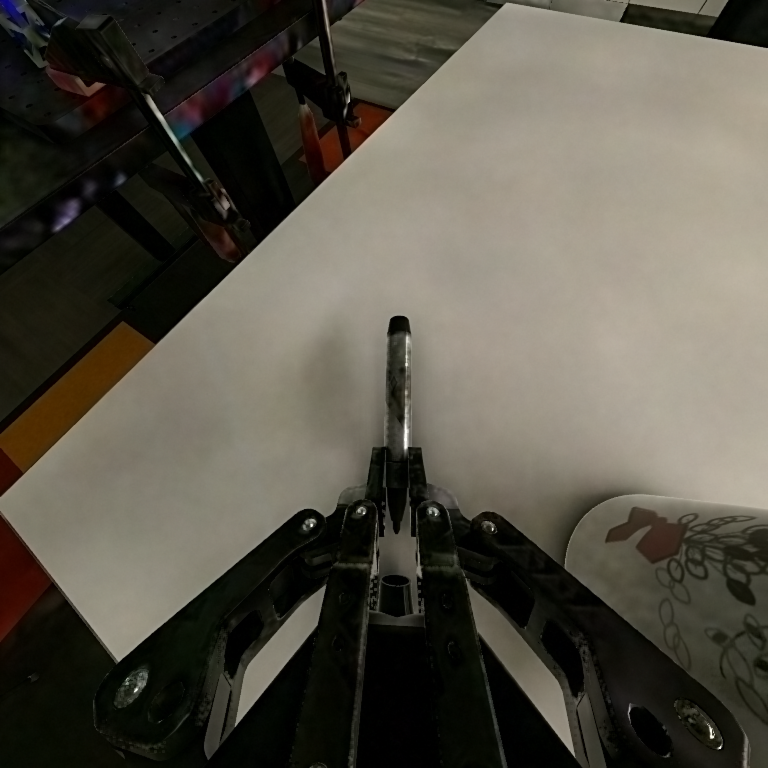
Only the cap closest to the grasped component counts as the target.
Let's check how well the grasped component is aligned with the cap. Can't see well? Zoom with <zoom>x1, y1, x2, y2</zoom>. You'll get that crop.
<zoom>320, 450, 490, 620</zoom>
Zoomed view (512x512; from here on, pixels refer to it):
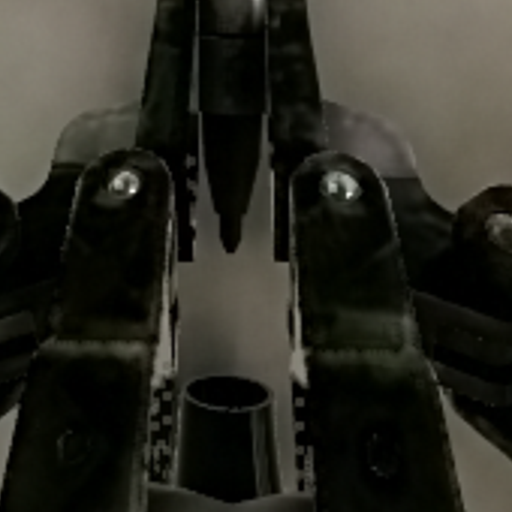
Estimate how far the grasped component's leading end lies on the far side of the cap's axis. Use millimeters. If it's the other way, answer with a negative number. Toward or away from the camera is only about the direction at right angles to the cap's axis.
-4.5
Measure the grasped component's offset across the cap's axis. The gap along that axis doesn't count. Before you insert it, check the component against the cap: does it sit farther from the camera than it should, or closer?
Closer
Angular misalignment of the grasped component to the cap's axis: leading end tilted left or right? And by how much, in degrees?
0.5 degrees right
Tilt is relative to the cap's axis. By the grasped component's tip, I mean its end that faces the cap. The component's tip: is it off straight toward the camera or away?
Away, by 7.5°.
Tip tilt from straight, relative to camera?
7.5° away from the camera.
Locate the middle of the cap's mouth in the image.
(227, 391)
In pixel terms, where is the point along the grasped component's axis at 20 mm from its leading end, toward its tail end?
(232, 129)
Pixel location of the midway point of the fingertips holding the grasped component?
(232, 33)
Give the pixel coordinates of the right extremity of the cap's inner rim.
(268, 394)
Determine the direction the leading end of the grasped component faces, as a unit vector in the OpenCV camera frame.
[-0.03, 0.98, -0.22]
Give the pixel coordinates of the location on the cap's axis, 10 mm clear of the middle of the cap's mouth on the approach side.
(228, 321)
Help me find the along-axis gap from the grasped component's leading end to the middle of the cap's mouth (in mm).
21.1
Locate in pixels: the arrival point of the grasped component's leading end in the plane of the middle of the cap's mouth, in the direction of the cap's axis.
(227, 402)
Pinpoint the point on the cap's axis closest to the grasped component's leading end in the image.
(230, 248)
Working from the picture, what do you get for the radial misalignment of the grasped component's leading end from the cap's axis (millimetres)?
4.5
